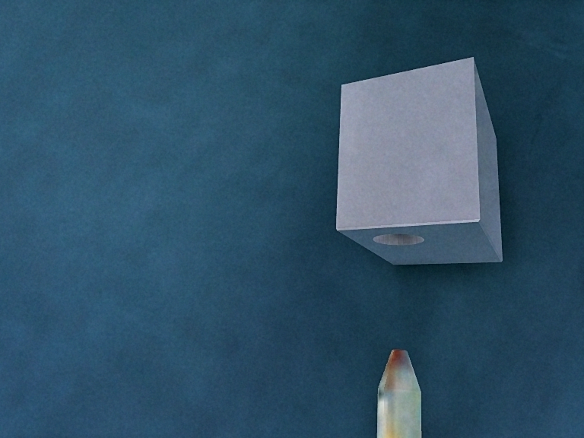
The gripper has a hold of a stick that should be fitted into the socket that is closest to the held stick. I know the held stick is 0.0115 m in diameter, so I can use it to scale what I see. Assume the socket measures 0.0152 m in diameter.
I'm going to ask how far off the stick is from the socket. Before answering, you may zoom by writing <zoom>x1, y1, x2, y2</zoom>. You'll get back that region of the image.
<zoom>250, 138, 550, 438</zoom>
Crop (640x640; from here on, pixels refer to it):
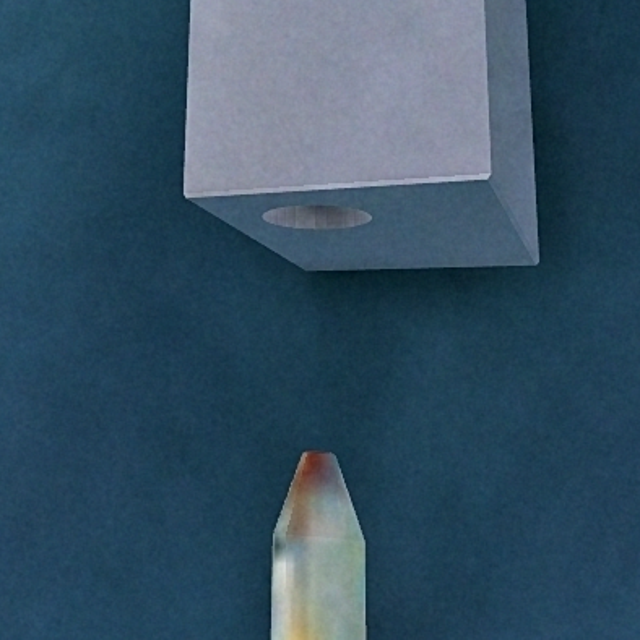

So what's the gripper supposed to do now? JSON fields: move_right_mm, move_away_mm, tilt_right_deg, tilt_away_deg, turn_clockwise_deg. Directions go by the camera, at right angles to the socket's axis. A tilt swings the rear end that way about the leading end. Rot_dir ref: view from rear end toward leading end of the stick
{"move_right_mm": -0.5, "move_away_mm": 1.7, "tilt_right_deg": 0, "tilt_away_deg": 5, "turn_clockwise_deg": 0}
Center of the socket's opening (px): [316, 217]
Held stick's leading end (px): [319, 452]
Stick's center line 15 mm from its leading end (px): [318, 573]
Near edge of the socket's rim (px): [316, 205]
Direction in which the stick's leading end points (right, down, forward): [0.08, -0.94, 0.34]
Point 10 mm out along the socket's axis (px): [316, 287]
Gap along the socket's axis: 32.3 mm
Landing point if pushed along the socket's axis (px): [319, 215]
